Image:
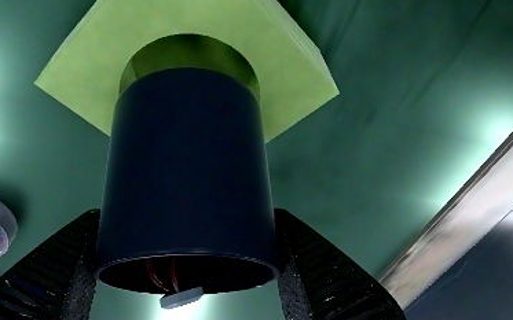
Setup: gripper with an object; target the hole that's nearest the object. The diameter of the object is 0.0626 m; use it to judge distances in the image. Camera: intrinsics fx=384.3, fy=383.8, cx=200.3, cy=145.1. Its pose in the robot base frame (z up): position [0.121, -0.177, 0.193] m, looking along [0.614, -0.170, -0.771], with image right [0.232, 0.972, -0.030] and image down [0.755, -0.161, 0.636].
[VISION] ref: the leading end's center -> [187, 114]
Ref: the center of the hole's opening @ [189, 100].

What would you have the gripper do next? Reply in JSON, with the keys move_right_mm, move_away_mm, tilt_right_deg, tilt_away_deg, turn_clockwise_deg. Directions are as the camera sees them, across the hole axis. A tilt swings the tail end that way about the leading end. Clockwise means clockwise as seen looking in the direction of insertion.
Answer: {"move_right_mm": 0.2, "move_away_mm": -0.7, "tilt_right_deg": -4, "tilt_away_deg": -19, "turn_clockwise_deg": 0}
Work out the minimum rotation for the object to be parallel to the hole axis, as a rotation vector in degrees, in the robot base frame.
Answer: [-2, -19, 0]
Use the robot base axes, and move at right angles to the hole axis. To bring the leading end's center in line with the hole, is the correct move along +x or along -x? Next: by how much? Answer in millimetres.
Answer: -x, 0.6 mm
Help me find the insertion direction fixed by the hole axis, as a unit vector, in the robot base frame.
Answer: [0.00, 0.00, -1.00]
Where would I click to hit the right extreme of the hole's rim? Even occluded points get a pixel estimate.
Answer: [259, 107]
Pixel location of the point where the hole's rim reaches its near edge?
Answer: [196, 33]
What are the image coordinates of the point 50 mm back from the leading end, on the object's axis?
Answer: [187, 225]
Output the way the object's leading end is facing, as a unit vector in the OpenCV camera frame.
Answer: [-0.02, -0.86, 0.52]
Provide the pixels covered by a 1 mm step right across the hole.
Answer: 2.2
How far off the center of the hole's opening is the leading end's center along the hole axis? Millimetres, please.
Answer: 10.2 mm
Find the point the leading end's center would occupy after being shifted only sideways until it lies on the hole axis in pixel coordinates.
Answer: [188, 113]
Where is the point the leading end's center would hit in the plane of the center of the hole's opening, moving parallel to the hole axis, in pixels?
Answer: [189, 102]
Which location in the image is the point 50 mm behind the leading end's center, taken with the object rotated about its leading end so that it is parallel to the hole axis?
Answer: [179, 200]
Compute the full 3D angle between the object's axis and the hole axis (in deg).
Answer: 20°
